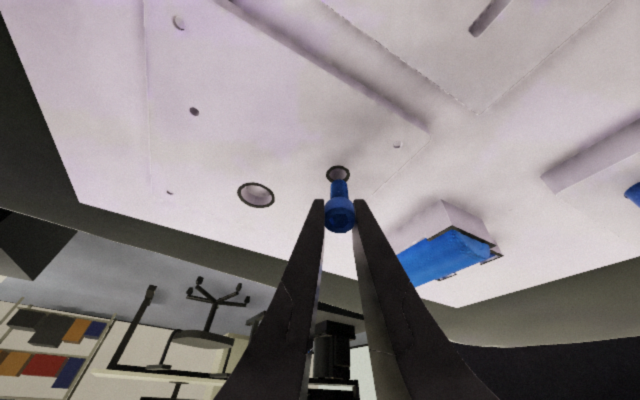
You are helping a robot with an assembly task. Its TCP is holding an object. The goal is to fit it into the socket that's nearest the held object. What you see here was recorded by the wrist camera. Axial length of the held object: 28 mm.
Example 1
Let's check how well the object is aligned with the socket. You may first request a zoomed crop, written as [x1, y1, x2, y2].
[280, 150, 380, 250]
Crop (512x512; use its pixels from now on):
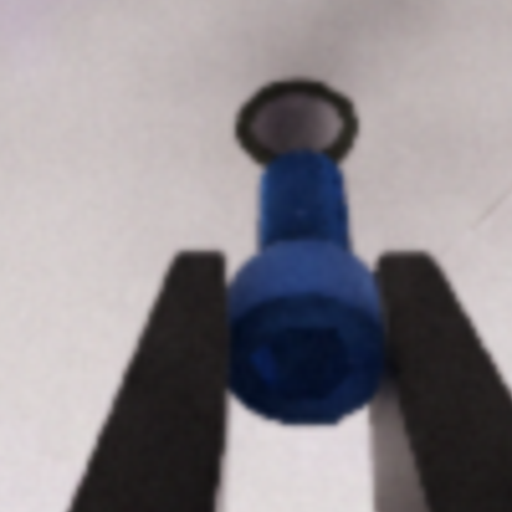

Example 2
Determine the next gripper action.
Swing the object's rear end 16 deg to the far side, pivoting on its leading end. Then slide it straight in.
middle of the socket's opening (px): (296, 129)
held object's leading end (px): (301, 185)
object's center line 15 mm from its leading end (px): (303, 271)
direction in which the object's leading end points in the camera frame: [0.06, -0.53, 0.85]
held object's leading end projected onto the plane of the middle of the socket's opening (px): (300, 129)
